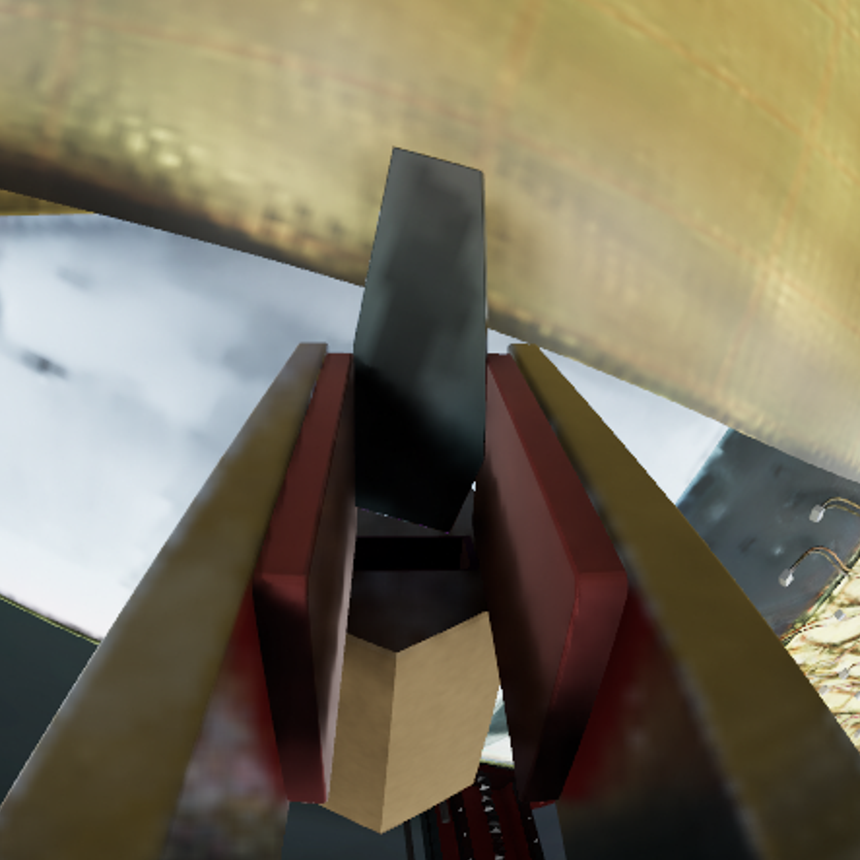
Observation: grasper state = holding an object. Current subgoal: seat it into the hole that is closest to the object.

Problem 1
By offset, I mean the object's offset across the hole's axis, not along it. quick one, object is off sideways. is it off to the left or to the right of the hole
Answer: to the right

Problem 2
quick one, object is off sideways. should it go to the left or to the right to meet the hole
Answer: to the left

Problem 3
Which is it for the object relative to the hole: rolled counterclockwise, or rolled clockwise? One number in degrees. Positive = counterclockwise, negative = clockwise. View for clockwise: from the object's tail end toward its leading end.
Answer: -18

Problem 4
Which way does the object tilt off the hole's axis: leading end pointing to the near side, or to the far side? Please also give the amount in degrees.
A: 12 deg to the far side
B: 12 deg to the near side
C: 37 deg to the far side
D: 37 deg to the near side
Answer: B

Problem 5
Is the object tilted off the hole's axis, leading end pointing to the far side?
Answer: no

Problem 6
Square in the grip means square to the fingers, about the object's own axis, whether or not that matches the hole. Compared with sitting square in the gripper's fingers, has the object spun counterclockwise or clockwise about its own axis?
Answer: clockwise

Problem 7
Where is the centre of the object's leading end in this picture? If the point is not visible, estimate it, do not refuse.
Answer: (414, 525)

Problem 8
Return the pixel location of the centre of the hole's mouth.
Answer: (388, 553)

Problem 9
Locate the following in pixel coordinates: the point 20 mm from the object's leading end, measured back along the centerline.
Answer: (422, 359)

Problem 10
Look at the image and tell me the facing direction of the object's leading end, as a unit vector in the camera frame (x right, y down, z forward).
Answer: [-0.03, 0.99, 0.15]

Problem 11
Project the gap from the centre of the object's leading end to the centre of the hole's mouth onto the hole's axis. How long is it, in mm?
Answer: 5 mm

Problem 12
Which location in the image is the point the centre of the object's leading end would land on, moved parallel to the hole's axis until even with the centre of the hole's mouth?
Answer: (411, 555)

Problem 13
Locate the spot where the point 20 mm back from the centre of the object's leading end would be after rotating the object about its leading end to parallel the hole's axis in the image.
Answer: (424, 368)
